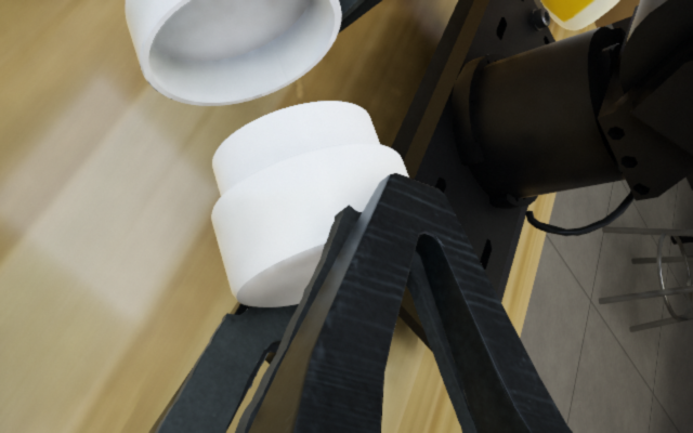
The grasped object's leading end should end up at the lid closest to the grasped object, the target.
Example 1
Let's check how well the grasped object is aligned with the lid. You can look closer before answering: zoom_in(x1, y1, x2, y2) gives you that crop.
zoom_in(20, 0, 390, 370)
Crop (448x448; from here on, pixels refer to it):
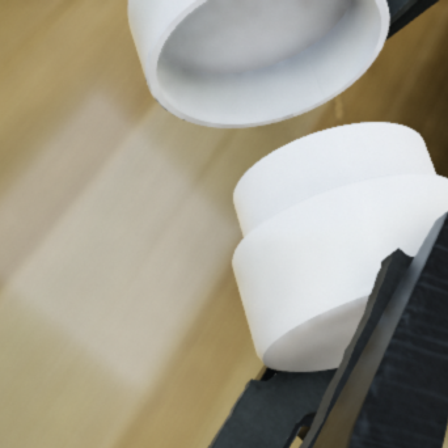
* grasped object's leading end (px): (331, 177)
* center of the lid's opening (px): (272, 55)
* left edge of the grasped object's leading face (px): (236, 208)
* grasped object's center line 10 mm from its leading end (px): (351, 238)
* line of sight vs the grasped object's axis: 65°
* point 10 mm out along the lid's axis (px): (295, 117)
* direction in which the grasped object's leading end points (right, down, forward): [-0.31, -0.90, 0.31]
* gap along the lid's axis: 13 mm
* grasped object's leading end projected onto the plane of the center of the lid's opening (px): (303, 105)
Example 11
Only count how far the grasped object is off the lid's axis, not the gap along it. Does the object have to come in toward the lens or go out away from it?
in
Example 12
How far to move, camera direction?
15 mm toward the camera.
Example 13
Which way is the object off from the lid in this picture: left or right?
right
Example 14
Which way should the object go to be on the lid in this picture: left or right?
left
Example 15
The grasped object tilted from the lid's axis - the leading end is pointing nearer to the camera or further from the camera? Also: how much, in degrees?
nearer, 1°
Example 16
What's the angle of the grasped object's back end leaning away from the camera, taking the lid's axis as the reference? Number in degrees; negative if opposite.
1
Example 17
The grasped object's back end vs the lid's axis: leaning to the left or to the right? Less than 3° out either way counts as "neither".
neither
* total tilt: 3°
